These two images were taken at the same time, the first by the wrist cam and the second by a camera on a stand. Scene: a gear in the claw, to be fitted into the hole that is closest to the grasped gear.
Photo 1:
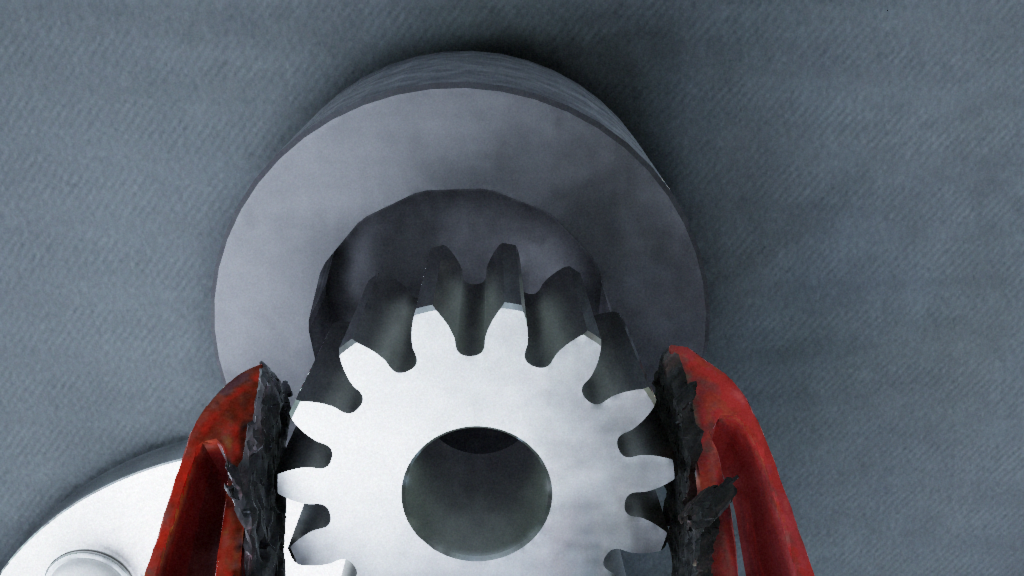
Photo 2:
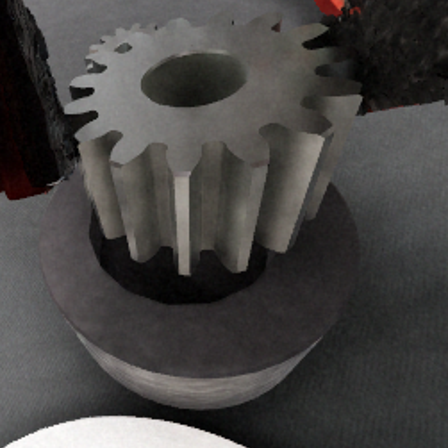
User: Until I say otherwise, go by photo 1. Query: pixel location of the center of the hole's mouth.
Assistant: [461, 335]
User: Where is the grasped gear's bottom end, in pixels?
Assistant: [479, 399]
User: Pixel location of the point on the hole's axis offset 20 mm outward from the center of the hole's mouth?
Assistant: [456, 398]
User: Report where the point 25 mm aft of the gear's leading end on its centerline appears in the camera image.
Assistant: [477, 494]
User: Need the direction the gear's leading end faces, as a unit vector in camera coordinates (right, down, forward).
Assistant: [-0.02, -0.29, 0.96]
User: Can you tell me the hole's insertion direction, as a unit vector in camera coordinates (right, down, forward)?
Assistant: [-0.02, -0.34, 0.94]
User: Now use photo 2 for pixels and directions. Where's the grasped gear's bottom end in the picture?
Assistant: [192, 186]
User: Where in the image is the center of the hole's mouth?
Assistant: [176, 220]
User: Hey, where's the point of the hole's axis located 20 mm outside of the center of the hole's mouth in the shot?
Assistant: [174, 164]
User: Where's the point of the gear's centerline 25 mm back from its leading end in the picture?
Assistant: [192, 77]
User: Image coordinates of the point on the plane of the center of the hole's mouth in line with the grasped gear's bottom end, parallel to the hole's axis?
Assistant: [191, 226]
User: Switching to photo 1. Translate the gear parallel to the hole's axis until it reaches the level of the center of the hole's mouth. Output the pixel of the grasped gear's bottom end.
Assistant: [481, 352]
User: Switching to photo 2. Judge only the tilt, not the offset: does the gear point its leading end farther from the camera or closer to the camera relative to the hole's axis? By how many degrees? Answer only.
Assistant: closer, 3°
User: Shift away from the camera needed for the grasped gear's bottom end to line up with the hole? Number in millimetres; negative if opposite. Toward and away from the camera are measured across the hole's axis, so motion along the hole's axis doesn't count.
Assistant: 1.7
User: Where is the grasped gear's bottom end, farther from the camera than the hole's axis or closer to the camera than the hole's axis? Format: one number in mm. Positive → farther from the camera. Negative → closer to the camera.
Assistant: -1.7
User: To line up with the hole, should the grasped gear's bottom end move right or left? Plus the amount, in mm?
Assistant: left, 3.5 mm
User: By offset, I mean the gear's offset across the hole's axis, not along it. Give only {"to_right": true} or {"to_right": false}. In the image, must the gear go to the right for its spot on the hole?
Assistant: {"to_right": false}
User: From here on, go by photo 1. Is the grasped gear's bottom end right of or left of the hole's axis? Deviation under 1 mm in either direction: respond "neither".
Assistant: right
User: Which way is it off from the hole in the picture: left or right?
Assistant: Right
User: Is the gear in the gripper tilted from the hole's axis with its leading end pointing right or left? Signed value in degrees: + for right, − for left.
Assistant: 0
